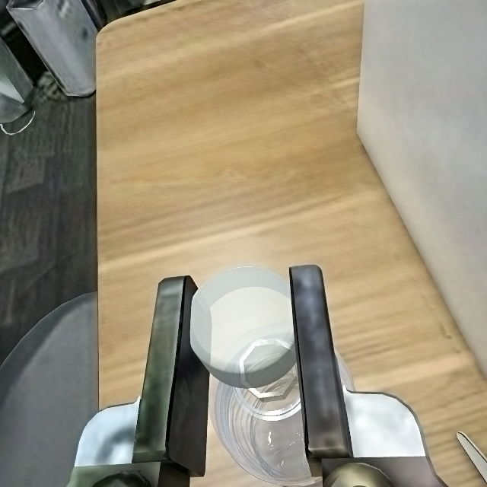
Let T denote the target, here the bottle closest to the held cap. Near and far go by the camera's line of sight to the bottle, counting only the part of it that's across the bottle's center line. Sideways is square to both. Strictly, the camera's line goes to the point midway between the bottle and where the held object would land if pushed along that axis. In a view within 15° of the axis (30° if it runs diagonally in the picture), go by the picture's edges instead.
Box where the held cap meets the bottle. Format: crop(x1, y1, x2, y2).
crop(150, 237, 400, 487)
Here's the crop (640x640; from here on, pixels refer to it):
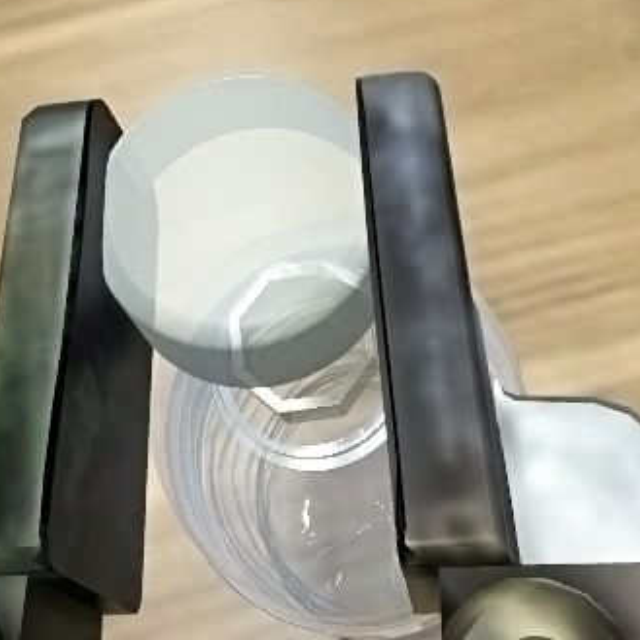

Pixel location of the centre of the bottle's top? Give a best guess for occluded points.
[300, 335]

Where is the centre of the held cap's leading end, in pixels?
[256, 248]

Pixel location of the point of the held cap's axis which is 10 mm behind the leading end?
[236, 198]

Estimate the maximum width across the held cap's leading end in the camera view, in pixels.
279

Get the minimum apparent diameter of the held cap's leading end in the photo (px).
255

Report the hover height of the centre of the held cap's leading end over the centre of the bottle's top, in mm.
49.1

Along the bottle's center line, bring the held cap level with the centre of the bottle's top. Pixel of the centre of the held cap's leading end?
[320, 374]

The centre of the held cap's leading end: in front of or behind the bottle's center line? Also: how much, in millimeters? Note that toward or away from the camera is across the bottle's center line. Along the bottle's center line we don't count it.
5.8 mm in front

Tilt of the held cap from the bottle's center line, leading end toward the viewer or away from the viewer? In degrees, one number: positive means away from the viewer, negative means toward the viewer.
-4
